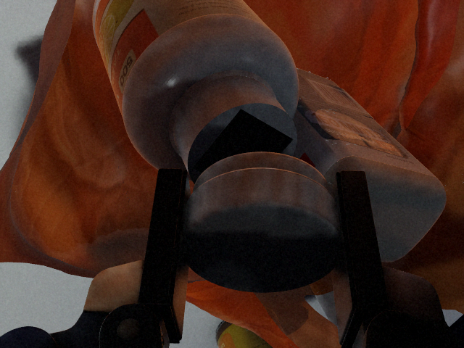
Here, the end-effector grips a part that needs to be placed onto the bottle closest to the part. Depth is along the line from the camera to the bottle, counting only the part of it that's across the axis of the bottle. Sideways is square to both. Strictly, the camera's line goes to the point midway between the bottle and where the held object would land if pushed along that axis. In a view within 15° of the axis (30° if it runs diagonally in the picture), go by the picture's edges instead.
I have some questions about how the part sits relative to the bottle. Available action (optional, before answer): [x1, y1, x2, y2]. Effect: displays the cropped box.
[110, 80, 370, 340]
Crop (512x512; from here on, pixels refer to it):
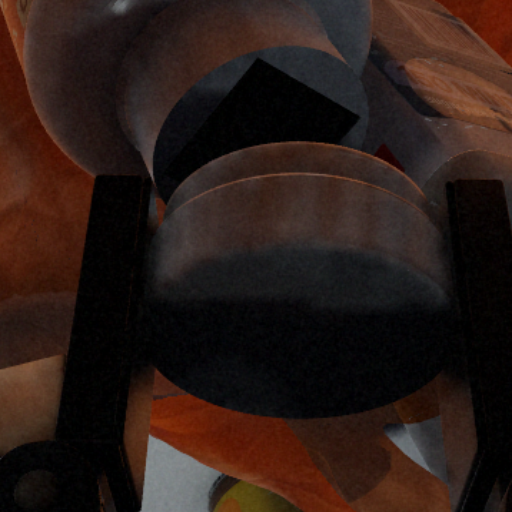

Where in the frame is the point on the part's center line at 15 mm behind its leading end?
(297, 330)

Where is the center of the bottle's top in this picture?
(263, 145)

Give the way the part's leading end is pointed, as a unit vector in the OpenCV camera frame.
[0.04, -0.75, 0.66]

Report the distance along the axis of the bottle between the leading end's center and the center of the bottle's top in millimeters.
12 mm

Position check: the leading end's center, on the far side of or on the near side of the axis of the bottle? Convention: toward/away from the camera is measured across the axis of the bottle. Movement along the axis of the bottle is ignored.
Far side

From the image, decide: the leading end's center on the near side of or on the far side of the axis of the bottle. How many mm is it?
Far side, 6 mm

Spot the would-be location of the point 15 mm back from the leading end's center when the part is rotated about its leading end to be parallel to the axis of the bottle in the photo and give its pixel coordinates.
(343, 315)

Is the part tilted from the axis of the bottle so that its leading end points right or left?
Right

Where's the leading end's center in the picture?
(297, 235)

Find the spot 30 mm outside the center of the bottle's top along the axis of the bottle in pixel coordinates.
(355, 297)

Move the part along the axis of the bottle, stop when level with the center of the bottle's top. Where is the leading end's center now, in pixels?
(265, 180)

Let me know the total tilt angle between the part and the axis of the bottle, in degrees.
23 deg
